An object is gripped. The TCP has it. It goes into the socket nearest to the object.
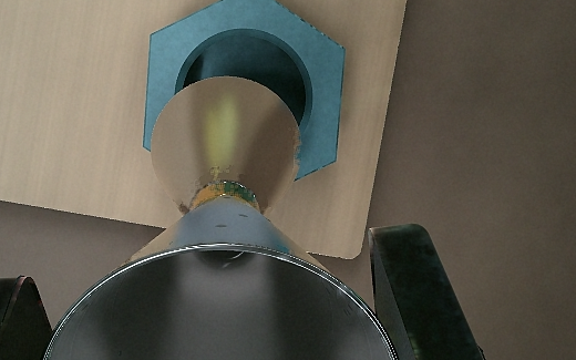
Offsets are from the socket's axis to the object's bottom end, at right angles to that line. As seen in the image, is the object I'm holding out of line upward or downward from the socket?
downward
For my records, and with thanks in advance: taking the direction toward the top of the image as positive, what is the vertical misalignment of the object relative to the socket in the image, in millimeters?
-15.5 mm
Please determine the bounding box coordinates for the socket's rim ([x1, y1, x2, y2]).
[174, 28, 312, 166]
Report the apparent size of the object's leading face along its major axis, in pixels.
151
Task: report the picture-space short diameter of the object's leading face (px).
144
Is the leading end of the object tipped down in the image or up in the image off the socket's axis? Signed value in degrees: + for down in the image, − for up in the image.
-12.6
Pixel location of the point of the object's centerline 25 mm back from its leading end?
(225, 178)
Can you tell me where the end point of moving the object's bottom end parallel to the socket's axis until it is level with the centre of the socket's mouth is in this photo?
(228, 145)
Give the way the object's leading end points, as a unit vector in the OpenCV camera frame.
[-0.01, -0.27, 0.96]
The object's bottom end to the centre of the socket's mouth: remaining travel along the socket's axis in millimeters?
Unclear when looking along the axis: roughly 6 to 29 mm. A look from the side would settle it.
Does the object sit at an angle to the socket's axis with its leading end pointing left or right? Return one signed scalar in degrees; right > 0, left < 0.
-1.3
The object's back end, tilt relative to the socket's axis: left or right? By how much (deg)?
1.3 deg right
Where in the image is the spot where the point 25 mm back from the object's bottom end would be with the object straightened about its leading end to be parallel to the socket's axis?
(223, 157)
